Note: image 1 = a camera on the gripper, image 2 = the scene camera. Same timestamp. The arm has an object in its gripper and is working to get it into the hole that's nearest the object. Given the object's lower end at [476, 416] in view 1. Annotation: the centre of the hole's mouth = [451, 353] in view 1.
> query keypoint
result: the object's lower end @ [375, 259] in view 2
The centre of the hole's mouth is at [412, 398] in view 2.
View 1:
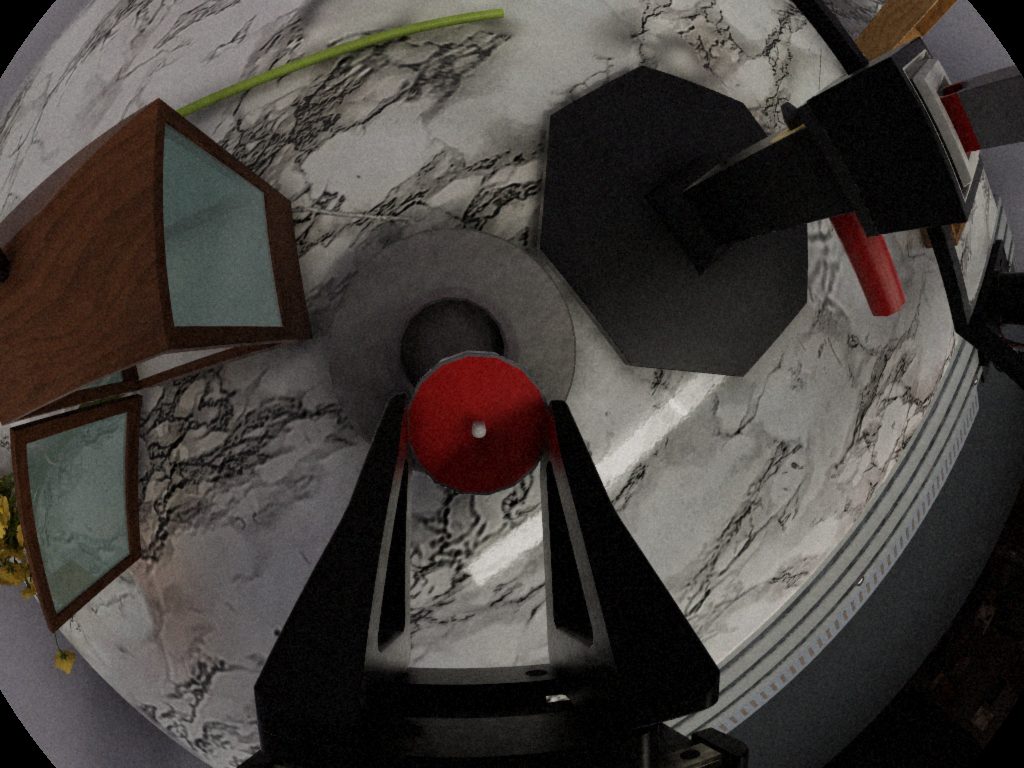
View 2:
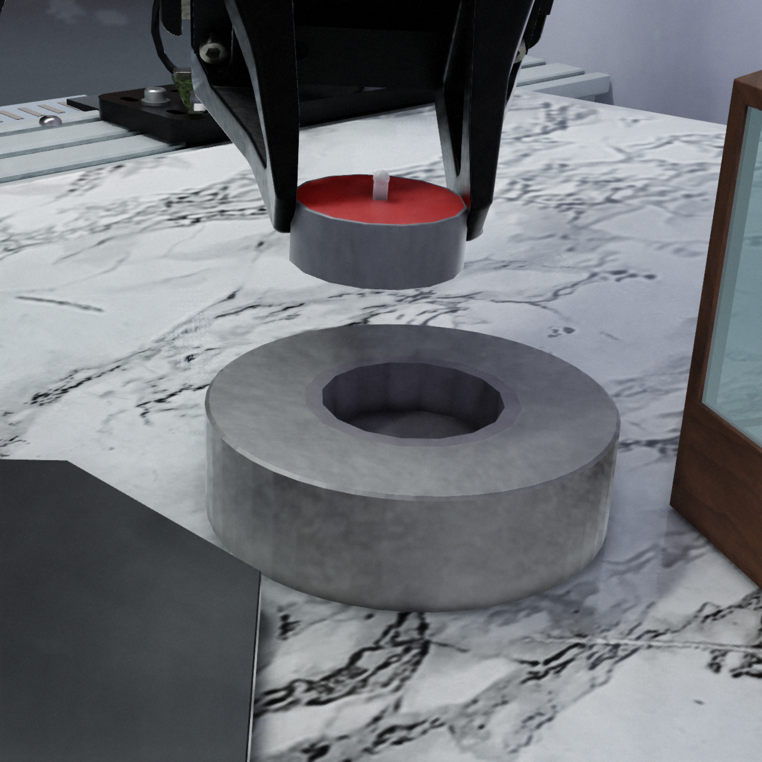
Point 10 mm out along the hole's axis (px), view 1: [451, 355]
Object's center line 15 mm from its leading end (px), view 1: [478, 427]
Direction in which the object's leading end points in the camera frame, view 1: [-0.12, -0.12, 0.99]
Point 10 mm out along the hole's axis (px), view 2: [415, 355]
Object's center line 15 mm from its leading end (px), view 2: [380, 193]
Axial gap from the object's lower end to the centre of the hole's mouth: 25.9 mm
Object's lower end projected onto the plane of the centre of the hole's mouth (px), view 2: [370, 367]
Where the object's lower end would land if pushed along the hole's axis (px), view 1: [472, 401]

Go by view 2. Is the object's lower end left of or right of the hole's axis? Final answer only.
Left

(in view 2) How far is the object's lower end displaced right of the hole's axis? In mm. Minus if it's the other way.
-9.7

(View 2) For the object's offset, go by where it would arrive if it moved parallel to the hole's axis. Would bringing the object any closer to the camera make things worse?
No

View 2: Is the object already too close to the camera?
No

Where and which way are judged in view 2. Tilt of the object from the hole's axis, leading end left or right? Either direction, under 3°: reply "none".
none

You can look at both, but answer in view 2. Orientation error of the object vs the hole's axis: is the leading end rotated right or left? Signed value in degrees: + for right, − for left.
-1

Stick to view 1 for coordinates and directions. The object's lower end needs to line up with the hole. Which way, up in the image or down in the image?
Up

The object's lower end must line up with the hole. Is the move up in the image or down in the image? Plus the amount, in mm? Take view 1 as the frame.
16.9 mm up
